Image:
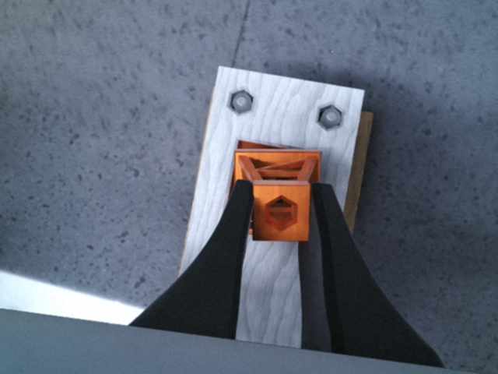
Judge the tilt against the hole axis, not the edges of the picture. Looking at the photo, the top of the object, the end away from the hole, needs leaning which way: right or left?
left
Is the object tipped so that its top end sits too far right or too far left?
right
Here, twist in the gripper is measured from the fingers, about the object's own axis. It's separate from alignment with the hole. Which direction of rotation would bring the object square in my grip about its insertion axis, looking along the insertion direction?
Clockwise
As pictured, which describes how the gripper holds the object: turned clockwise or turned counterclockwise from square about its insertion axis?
It's held turned counterclockwise from square.
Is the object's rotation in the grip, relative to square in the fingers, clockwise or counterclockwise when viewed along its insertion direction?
Counterclockwise
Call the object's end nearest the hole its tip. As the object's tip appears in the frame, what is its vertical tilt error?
Tip tilted up
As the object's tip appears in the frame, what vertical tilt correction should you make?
Tip tilted down
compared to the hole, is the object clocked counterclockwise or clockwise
counterclockwise
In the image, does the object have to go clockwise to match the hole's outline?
Yes.
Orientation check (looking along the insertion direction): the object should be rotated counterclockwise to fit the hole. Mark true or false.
False
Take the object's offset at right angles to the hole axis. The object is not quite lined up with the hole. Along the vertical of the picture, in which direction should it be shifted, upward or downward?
Upward
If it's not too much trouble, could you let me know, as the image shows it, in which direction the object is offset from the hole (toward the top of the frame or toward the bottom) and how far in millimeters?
Toward the bottom of the frame, 1.3 mm
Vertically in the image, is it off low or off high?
Low
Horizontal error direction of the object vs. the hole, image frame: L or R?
R
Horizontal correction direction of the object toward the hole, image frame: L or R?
L
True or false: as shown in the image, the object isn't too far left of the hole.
True
